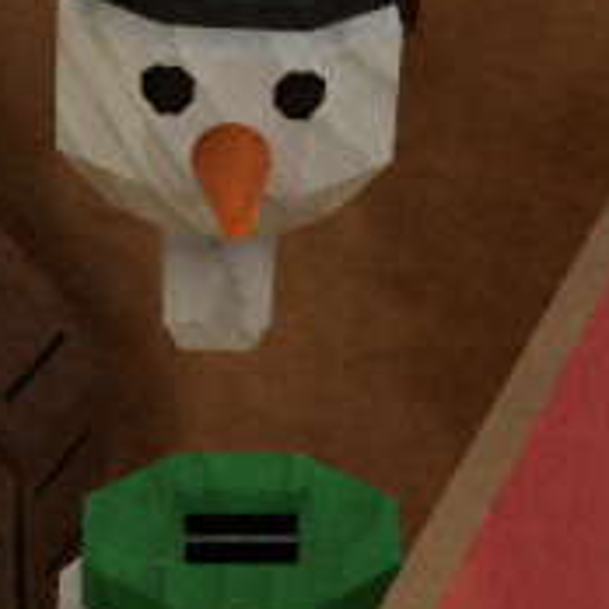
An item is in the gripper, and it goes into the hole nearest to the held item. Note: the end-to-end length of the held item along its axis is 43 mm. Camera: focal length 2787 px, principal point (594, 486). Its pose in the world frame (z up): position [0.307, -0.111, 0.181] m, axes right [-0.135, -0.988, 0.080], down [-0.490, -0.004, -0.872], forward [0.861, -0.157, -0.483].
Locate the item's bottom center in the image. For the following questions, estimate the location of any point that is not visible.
(213, 335)
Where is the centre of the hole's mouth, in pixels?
(242, 527)
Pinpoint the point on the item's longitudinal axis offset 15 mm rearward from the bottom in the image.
(222, 153)
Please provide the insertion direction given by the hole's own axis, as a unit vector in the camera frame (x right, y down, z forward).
[-0.08, 0.87, 0.48]
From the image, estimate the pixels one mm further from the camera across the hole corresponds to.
6.3
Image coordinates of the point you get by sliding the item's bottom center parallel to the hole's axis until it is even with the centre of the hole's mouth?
(210, 526)
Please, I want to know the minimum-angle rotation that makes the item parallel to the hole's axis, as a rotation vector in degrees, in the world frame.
[-2, 0, 0]
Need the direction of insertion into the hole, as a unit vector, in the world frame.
[0.00, 0.00, -1.00]
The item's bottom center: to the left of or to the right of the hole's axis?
Left
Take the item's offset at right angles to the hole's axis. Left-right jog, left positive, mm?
-2.5 mm
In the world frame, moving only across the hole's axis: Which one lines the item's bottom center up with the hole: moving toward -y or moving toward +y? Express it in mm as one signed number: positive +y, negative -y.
-2.5
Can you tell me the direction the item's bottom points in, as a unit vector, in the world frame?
[0.00, 0.03, -1.00]
